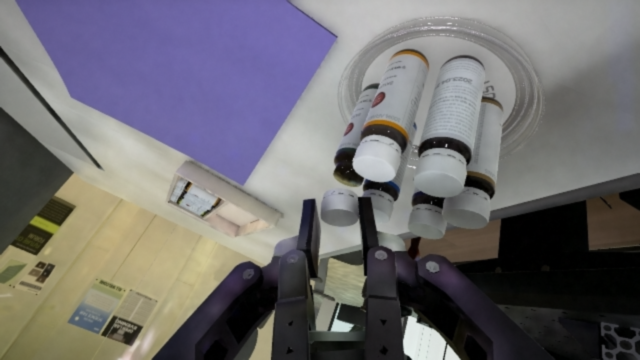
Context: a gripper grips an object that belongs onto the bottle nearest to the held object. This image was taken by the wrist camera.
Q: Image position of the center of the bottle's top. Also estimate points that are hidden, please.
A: (347, 178)

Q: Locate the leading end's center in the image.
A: (340, 197)

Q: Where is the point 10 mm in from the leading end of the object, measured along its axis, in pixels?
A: (339, 213)

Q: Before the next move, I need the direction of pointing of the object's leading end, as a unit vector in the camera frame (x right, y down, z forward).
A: [0.10, -0.82, 0.57]

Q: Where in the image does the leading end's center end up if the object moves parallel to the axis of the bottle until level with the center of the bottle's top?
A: (347, 181)

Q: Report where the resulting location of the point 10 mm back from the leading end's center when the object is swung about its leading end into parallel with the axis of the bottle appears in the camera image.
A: (335, 212)

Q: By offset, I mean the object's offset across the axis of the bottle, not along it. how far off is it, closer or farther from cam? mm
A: farther, 3.2 mm

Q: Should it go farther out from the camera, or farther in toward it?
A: Farther in toward the camera, 3.2 mm.

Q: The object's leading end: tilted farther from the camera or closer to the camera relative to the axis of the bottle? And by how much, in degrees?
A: 8° farther

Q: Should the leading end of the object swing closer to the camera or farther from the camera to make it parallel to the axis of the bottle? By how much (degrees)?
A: 8° closer

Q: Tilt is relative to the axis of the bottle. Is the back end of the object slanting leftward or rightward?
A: It slants rightward.

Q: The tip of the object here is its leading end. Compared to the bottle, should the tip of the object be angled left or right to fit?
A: Right.
